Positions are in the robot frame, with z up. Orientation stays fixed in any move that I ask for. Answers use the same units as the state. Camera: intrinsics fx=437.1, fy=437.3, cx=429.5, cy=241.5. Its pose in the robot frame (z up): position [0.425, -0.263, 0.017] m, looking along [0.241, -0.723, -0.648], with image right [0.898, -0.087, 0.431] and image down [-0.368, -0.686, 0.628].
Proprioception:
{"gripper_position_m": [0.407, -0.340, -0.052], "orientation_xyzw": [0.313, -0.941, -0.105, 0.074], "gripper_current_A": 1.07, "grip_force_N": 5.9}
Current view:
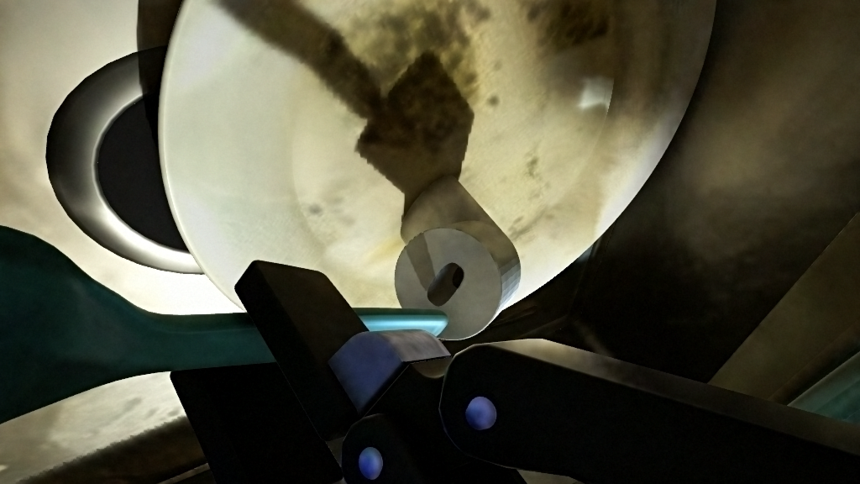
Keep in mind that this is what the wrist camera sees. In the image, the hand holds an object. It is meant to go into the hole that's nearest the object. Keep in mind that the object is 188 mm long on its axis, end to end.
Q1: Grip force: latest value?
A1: 5.9 N
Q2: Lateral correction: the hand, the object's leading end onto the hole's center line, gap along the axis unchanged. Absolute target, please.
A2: [0.413, -0.327, -0.060]
